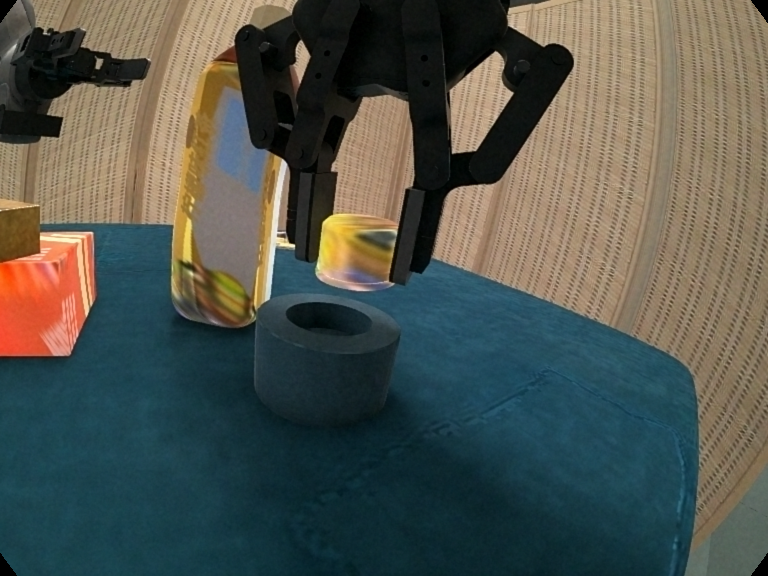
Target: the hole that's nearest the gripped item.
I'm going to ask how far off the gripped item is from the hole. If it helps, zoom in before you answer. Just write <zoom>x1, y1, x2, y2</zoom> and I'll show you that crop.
<zoom>250, 180, 470, 400</zoom>
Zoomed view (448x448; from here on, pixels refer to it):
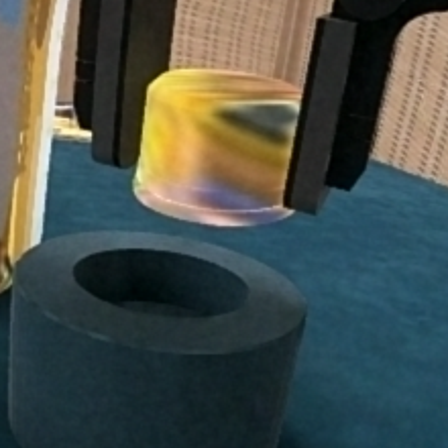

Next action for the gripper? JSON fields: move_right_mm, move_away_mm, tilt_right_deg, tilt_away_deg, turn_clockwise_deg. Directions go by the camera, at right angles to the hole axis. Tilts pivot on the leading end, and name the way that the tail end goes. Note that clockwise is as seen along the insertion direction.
{"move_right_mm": -8.6, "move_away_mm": 0.2, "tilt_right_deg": 3, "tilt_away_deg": 9, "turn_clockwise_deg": 0}

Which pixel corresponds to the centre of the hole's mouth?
[162, 279]

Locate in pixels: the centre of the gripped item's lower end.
[216, 193]

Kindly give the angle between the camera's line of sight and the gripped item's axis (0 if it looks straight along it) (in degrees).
67.9

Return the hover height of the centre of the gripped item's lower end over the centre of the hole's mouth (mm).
21.4

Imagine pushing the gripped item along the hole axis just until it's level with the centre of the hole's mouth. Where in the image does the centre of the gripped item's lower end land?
[200, 285]

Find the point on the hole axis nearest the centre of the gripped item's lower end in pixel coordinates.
[176, 186]
